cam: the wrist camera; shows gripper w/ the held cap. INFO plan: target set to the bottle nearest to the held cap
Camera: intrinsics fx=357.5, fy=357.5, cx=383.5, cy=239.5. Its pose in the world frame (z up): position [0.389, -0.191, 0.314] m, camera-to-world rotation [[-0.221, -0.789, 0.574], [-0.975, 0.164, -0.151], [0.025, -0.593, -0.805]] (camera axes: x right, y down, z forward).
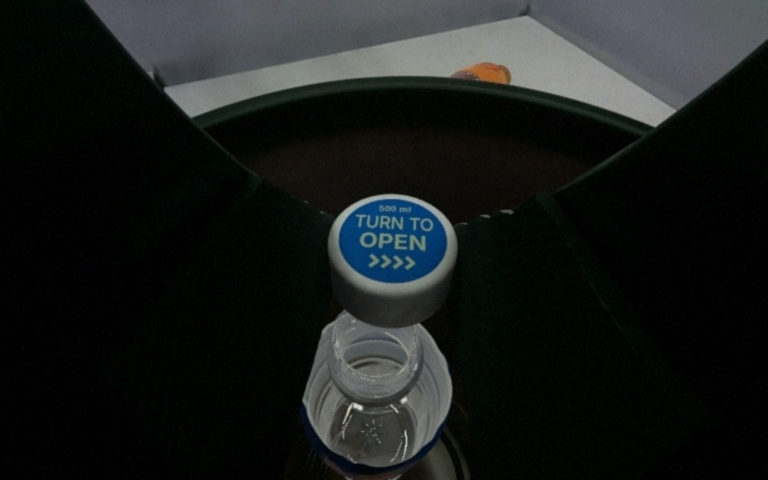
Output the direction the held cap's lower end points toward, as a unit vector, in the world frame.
[-0.05, 0.00, -1.00]
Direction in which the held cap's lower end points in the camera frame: [-0.02, 0.63, 0.78]
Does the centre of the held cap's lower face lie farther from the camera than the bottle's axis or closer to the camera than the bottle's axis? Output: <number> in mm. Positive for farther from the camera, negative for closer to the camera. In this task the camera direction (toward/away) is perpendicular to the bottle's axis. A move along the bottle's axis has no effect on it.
10
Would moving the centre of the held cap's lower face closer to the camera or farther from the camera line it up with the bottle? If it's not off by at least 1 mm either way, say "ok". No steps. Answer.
Closer
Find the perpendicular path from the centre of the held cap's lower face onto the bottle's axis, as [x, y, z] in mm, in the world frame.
[-9.0, 5.7, 0.0]
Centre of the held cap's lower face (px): [390, 273]
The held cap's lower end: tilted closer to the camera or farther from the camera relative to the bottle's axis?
Closer
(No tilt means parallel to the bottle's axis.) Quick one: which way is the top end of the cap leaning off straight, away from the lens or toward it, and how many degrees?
Away from the lens, 2.5°
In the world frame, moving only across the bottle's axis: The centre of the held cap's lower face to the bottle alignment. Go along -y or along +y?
+y
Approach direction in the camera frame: [-0.03, 0.59, 0.81]
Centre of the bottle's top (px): [376, 335]
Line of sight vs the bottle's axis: 21.4°
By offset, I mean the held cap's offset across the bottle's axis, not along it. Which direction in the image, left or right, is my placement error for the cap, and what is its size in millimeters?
Right, 3 mm
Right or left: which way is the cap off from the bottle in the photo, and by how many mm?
Right, 3 mm
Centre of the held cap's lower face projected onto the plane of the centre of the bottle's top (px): [388, 303]
